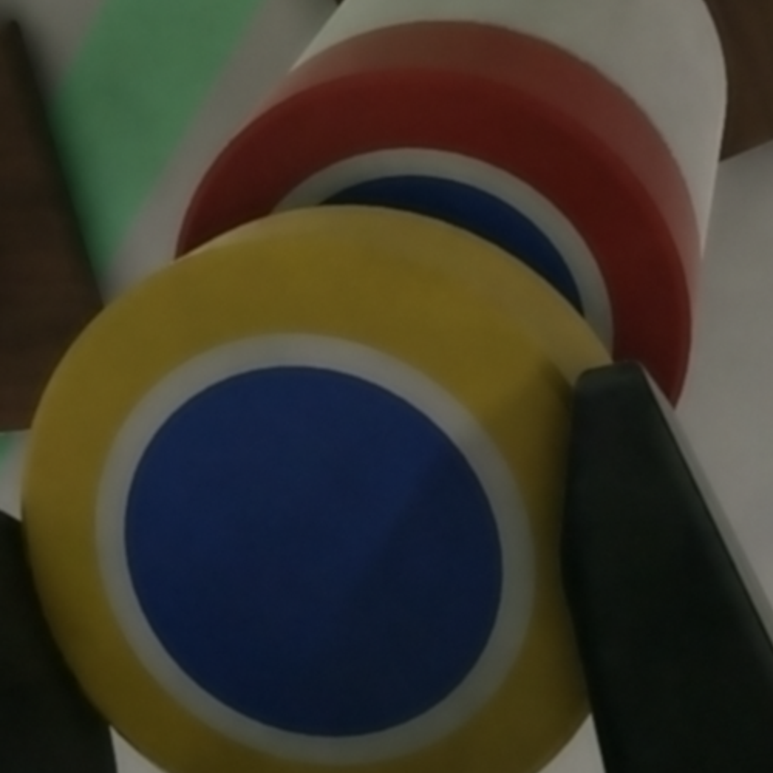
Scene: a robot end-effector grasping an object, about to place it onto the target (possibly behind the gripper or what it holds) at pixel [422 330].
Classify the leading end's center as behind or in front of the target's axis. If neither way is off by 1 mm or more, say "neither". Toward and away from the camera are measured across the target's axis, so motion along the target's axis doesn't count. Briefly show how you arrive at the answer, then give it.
Leading end at [362, 493], target at [422, 330]
Gap along the axis ≈ 17.7 mm
Pushed straight on, it lands at [411, 376]
Its miss has a component of 47.0 px away from the viewer
Scale that way ≈ 11.42 px/mm
Offset = 47.0 / 11.42 = 4.1 mm
Final answer: behind

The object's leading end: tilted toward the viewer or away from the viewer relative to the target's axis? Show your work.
If it were straight, the object would be seen about 34° from end-on
It's seen about 24° from end-on
Its back end leans 34 - 24 = 10° toward the viewer, so its leading end points away from the viewer
Final answer: away

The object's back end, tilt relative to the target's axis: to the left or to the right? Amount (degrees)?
7° left
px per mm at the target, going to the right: 13.1
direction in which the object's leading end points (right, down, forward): [0.28, -0.32, 0.91]
